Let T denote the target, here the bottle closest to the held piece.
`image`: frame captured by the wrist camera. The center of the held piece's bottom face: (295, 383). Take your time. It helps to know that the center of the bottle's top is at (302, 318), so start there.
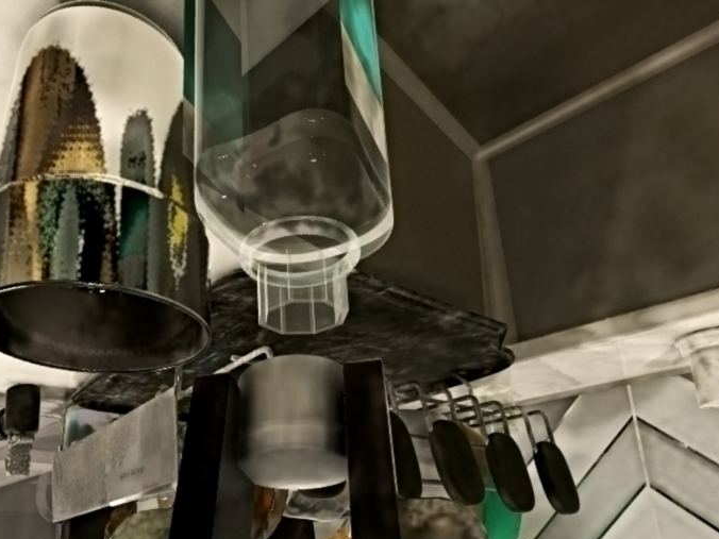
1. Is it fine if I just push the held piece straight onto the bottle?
No. Swing the held piece's rear end 11° farther from the camera, pivoting on its leading end. Move the held piece 2.0 mm right and 6.2 mm closer to the camera. Then slide it straight on.
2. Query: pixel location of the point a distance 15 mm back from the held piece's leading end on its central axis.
(296, 452)
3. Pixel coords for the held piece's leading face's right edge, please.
(353, 381)
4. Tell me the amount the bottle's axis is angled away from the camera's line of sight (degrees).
66°
